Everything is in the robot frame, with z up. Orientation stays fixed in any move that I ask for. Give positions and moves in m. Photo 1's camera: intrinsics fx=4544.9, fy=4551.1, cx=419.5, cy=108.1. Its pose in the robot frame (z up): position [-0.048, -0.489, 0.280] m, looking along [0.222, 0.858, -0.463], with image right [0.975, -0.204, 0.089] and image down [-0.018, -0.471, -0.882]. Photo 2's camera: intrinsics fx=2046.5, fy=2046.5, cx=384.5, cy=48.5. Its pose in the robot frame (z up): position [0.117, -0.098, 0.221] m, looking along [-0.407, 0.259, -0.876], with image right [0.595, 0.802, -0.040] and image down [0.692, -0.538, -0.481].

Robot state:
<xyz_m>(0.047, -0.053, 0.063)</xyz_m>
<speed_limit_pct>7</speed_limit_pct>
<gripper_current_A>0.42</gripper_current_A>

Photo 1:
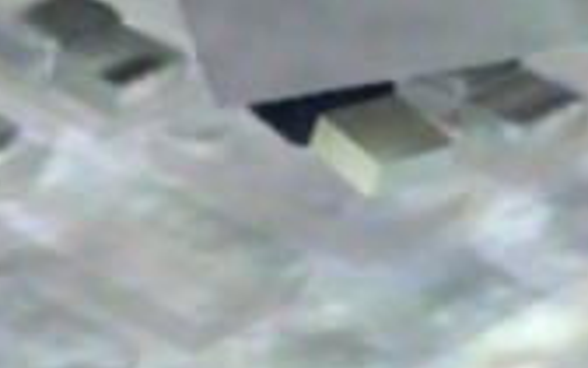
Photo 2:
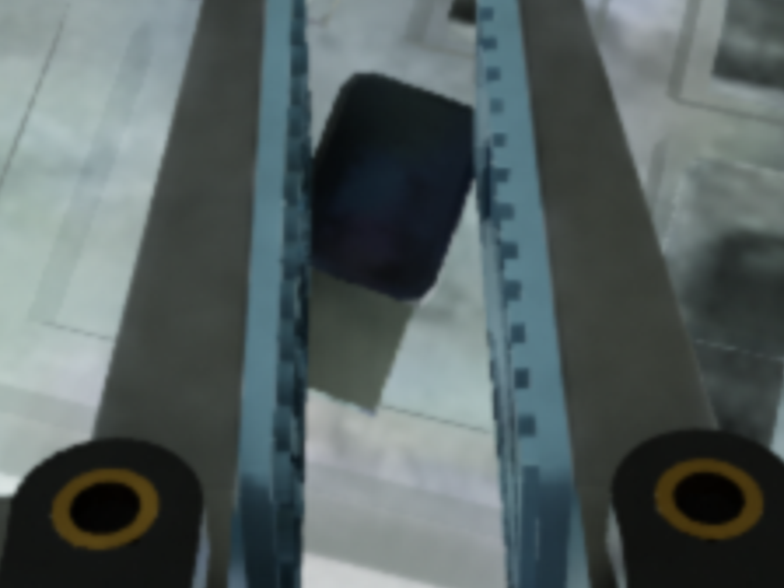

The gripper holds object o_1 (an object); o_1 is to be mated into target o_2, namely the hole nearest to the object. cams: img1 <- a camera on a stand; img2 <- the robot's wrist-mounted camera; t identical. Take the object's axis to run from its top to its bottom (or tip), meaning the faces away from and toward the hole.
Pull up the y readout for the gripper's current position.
-0.053
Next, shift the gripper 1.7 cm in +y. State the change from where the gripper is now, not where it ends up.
(0.000, 0.017, 0.000)
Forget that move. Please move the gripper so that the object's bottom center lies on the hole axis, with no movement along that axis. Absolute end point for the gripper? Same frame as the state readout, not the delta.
(0.048, -0.045, 0.063)
